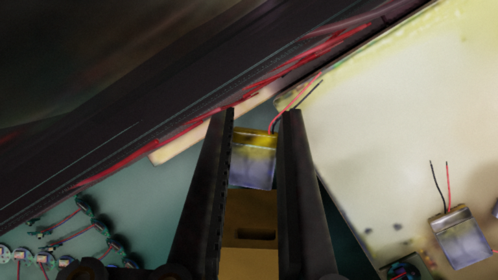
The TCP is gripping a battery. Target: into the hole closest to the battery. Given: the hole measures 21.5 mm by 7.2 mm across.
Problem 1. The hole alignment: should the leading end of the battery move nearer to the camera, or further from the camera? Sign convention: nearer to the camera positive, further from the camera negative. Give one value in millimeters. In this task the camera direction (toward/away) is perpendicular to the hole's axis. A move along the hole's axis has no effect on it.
1.7
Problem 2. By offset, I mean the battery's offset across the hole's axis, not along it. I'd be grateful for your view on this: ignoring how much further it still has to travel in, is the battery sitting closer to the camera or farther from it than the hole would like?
farther
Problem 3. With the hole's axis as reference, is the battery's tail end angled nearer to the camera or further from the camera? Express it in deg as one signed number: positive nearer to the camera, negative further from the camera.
-4
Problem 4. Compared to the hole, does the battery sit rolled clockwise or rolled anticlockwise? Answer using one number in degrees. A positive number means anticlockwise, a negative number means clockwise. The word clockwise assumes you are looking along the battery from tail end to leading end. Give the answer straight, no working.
-3
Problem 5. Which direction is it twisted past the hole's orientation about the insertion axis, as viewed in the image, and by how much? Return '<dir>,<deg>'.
clockwise,3
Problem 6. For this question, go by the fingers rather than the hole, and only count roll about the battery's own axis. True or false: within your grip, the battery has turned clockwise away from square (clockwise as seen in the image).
True
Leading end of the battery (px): (250, 185)
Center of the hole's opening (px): (254, 234)
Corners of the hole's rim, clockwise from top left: (235, 227), (275, 229), (275, 240), (233, 239)
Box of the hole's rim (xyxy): [233, 227, 275, 240]
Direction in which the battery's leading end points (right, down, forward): [-0.08, 0.85, 0.52]
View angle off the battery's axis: 51°
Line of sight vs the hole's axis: 38°
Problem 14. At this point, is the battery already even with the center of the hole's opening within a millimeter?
No
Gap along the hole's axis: 33.2 mm
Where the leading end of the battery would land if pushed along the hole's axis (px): (254, 231)
